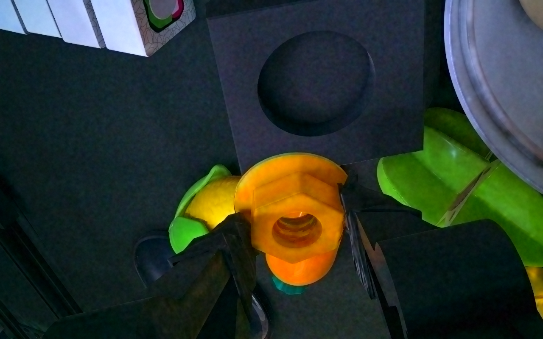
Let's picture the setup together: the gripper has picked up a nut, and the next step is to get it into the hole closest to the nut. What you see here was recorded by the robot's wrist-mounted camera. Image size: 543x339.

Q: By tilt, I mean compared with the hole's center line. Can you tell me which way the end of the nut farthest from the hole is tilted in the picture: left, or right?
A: Left

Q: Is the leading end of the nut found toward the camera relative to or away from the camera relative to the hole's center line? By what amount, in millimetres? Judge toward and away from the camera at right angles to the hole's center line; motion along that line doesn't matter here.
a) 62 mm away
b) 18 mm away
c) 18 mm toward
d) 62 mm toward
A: b

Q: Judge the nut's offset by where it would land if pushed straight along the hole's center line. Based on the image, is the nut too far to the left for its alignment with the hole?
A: Yes
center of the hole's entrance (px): (316, 86)
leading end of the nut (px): (293, 200)
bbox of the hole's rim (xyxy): [257, 30, 375, 136]
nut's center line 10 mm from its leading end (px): (296, 224)
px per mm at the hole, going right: 3.3
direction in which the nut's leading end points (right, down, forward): [-0.05, -0.63, 0.78]
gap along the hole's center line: 27 mm
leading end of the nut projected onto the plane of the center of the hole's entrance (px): (281, 146)
